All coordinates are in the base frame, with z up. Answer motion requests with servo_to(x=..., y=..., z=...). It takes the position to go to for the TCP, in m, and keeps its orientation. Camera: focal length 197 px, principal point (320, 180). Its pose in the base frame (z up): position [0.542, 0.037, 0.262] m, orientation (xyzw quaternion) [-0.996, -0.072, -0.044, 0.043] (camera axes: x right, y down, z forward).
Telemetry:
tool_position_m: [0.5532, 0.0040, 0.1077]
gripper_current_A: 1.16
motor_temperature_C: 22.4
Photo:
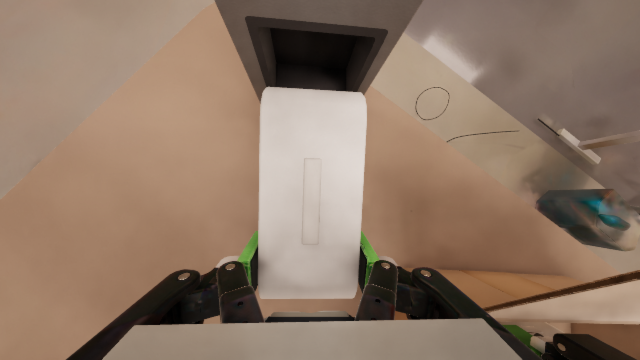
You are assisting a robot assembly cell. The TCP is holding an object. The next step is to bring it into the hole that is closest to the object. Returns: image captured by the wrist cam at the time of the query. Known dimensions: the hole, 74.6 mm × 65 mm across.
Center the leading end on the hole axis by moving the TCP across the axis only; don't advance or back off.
servo_to(x=0.5530, y=0.0040, z=0.1079)
